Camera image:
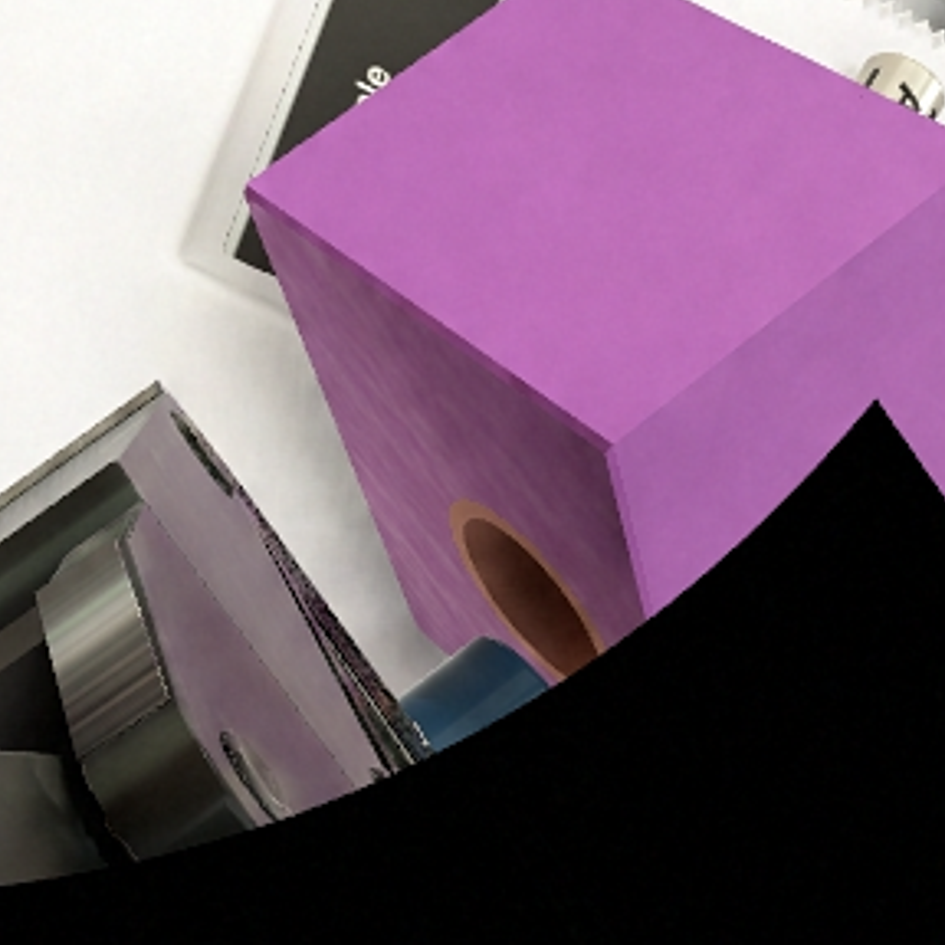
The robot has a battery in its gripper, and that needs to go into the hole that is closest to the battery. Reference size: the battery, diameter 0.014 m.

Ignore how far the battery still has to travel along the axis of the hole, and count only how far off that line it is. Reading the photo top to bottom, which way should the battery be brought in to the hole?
Toward the top

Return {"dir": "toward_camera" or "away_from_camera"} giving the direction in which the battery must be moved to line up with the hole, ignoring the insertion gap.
{"dir": "away_from_camera"}

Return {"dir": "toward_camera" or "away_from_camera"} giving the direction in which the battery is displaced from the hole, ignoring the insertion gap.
{"dir": "toward_camera"}

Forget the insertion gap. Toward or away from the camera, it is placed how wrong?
Too much toward the camera
